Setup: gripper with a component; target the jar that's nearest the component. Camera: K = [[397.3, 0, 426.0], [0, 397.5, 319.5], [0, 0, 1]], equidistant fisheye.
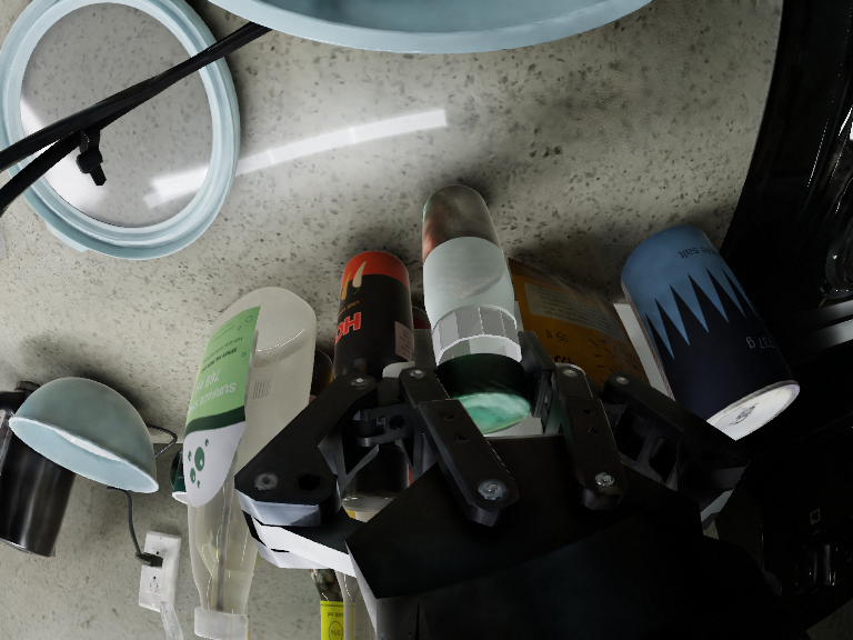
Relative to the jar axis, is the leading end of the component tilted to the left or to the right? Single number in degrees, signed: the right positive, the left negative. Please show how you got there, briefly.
Leading end at [476, 379]
10 mm back along its center line: [478, 401]
If it were straight, that would be at [479, 400]
The difference has a component of 0.6 px to the left
At about 2.48 px/mm, that's 0.6 / 2.48 = 0.2 mm
Its tail end leans asin(0.2 / 10) = 1° that way, so its leading end points to the right
Answer: 1
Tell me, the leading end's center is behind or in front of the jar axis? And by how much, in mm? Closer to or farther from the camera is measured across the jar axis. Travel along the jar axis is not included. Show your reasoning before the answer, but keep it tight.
Leading end at [476, 379], jar at [478, 361]
Gap along the axis ≈ 4.9 mm
Pushed straight on, it lands at [475, 370]
Its miss has a component of 8.2 px away from the viewer
Scale that way ≈ 1.28 px/mm
Offset = 8.2 / 1.28 = 6.4 mm
Answer: 6.4 mm behind
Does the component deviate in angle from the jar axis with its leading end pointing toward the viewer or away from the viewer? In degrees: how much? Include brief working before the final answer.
If it were straight, the component would be seen about 60° from end-on
It's seen about 61° from end-on
Its tail end leans 61 - 60 = 1° away from the viewer, so its leading end points toward the viewer
Answer: 1° toward
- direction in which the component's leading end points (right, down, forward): [-0.03, -0.78, 0.62]
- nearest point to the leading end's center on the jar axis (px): [480, 371]
